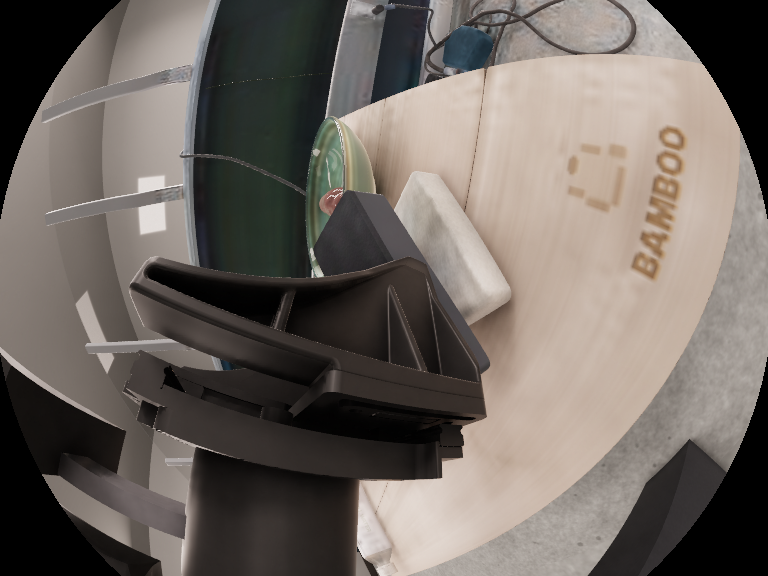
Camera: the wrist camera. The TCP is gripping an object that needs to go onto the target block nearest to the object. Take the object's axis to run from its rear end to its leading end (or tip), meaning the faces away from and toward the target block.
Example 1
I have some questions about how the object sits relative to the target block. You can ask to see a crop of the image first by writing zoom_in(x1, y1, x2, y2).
zoom_in(200, 80, 630, 510)
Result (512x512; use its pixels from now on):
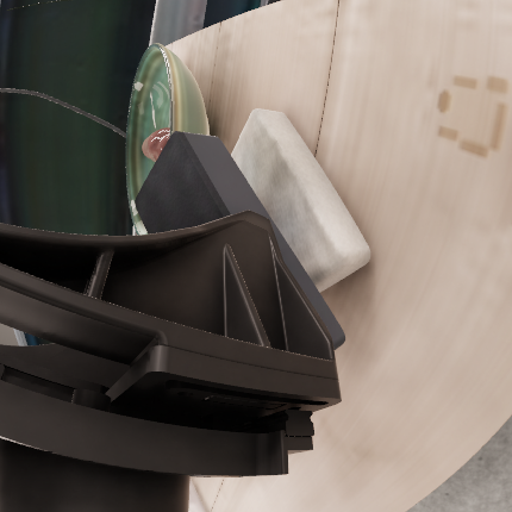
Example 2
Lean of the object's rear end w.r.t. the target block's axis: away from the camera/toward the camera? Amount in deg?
15.9° toward
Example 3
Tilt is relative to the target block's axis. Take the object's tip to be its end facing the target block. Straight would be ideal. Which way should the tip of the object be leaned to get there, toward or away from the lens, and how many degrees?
Toward the lens, 15.9°
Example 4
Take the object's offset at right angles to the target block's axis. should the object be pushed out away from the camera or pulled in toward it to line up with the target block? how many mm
pushed out away from the camera, 7 mm
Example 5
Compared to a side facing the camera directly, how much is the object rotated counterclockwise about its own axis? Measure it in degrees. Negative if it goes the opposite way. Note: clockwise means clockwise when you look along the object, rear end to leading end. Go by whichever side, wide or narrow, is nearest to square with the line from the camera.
26.6
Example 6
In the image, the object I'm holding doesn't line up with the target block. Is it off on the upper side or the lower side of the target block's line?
lower
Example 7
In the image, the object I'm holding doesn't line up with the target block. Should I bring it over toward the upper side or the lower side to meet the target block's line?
upper
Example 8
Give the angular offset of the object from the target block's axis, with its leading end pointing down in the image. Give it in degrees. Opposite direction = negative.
-2.3
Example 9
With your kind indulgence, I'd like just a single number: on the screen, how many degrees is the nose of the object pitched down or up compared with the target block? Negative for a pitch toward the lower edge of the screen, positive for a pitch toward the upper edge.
+2.3°
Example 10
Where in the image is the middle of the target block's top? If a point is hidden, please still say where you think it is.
[263, 209]
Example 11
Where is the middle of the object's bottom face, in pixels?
[241, 254]
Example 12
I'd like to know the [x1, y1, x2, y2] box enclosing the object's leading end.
[173, 140, 345, 372]
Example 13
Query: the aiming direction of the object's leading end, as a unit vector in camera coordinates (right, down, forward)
[0.75, -0.11, 0.65]
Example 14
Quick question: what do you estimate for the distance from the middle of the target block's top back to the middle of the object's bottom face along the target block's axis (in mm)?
19
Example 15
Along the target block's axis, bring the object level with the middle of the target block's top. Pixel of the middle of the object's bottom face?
[272, 251]
